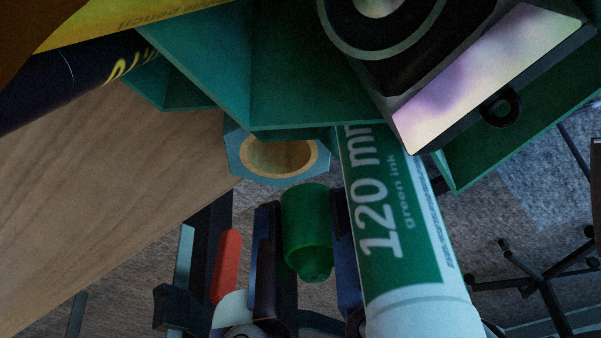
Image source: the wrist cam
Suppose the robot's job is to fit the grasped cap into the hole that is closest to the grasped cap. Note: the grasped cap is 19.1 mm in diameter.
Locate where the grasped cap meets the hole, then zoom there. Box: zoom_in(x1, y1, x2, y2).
zoom_in(220, 88, 470, 338)
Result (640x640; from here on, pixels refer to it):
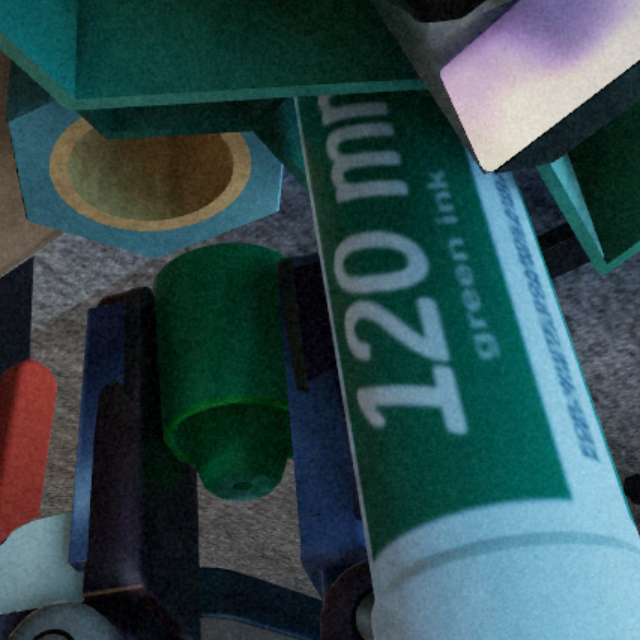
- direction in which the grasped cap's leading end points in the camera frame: [-0.05, -0.77, 0.64]
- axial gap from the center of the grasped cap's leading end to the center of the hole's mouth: 14 mm
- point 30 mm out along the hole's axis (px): [156, 375]
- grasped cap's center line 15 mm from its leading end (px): [235, 392]
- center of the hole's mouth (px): [150, 169]
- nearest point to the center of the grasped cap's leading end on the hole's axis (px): [153, 255]
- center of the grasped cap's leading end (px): [227, 288]
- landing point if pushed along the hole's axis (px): [220, 204]

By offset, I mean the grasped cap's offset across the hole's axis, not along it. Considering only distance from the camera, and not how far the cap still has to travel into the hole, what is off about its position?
It is too far from the camera

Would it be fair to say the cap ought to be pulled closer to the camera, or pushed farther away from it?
pulled
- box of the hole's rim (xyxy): [67, 112, 233, 220]
